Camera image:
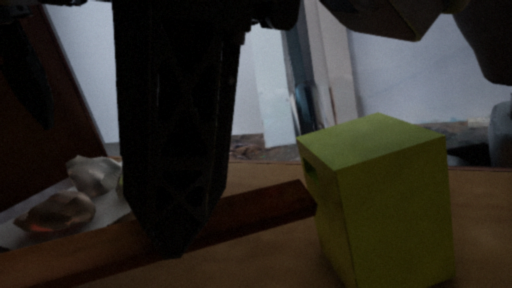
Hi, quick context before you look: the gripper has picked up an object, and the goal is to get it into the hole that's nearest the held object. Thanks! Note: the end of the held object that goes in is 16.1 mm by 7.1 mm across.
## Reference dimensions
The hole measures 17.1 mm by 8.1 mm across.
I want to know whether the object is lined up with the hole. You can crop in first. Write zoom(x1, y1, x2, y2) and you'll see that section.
zoom(150, 100, 330, 280)
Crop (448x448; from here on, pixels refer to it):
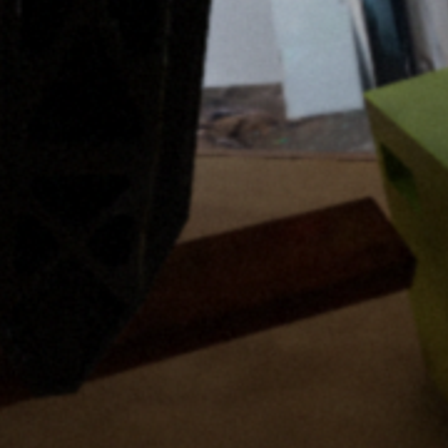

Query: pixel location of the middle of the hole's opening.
(399, 176)

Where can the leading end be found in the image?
(390, 241)

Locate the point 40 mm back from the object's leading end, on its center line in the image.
(155, 304)

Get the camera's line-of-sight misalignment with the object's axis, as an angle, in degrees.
65°

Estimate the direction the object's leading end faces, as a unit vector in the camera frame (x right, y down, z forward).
[0.93, -0.19, 0.33]

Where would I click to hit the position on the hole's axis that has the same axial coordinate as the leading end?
(371, 185)

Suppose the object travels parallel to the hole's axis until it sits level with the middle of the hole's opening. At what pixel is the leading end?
(418, 231)

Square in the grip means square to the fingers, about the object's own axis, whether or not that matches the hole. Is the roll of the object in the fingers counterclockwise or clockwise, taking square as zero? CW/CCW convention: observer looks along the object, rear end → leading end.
clockwise

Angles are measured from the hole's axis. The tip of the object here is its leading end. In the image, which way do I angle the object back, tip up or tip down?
Tip up

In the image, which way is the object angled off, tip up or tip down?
Tip down

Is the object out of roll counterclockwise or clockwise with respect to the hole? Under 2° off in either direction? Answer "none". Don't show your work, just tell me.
clockwise

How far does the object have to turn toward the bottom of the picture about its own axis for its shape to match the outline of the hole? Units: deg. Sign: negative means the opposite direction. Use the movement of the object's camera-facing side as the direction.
-22

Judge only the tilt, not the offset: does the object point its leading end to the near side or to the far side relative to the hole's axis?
far side

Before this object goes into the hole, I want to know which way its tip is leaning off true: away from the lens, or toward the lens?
Away from the lens
